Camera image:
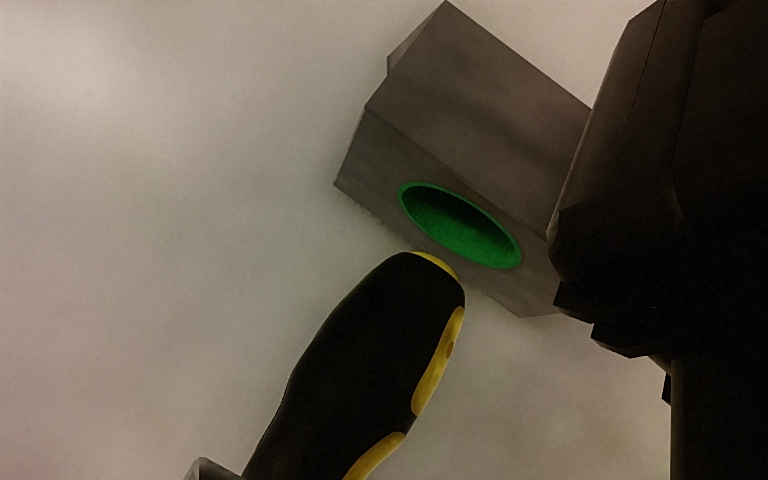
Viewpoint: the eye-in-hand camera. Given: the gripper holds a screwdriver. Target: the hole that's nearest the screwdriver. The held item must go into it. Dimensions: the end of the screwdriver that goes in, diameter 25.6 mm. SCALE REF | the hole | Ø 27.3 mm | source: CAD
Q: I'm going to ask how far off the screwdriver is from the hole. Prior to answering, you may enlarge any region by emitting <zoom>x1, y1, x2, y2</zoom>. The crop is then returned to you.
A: <zoom>270, 30, 720, 480</zoom>
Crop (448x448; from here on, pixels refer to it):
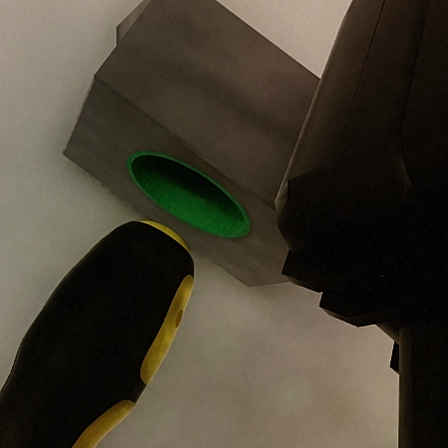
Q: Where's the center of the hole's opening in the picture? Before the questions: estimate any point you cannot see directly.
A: x=185, y=196
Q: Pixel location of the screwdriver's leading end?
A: x=168, y=231
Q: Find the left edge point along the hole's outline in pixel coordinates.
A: x=131, y=162
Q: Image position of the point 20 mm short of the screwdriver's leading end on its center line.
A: x=117, y=309
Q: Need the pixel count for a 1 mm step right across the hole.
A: 4.7
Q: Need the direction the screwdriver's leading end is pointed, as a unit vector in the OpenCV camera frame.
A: [0.55, -0.79, 0.27]
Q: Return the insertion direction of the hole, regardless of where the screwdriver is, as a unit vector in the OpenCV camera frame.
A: [0.54, -0.79, 0.28]
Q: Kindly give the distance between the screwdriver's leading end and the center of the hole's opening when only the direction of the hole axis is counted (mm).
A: 7.9
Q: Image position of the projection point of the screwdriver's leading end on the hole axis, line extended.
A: x=166, y=226
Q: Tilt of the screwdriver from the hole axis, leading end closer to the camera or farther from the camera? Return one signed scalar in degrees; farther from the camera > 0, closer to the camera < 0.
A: -1
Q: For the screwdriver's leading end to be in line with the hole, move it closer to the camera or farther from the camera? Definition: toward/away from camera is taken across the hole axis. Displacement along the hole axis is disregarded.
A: Closer
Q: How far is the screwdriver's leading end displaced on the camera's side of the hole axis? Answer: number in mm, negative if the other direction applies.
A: -2.5
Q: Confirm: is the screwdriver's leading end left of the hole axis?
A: No
